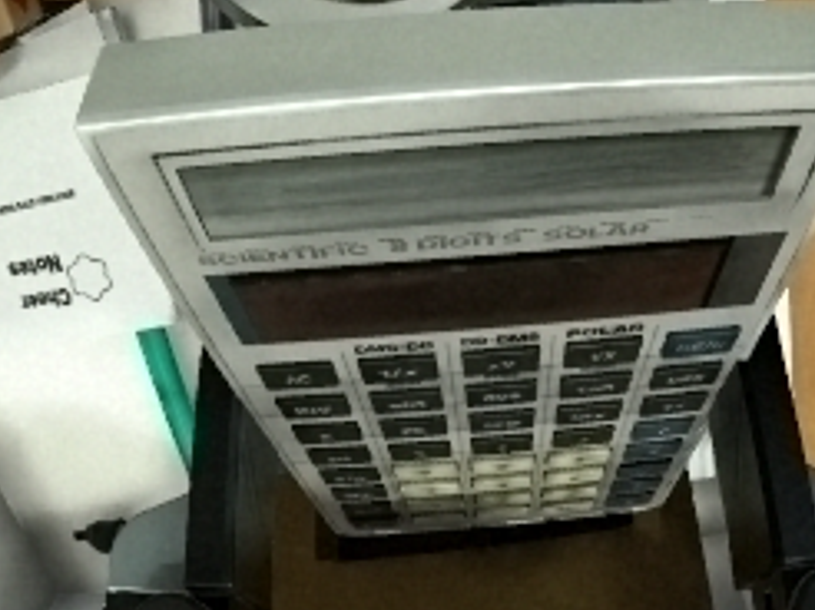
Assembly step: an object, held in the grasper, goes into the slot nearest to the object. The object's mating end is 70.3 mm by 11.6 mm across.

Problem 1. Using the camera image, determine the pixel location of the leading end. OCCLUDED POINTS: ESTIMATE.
(497, 502)

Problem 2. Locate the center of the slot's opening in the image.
(468, 516)

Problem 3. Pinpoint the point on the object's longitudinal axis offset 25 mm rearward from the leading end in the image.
(496, 467)

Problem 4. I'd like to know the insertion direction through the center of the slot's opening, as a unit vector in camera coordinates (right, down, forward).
[0.12, 0.55, 0.83]

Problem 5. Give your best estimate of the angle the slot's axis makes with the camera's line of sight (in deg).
19°

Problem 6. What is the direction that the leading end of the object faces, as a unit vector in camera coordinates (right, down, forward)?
[-0.03, 0.55, 0.83]

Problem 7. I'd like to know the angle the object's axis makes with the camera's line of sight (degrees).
16°

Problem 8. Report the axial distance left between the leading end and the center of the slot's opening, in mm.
9.5 mm

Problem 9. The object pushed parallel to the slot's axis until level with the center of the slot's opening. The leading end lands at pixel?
(504, 514)

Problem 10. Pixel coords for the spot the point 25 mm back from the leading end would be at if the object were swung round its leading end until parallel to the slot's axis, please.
(476, 467)

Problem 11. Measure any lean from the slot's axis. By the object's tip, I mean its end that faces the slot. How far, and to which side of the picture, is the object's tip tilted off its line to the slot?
9° to the left
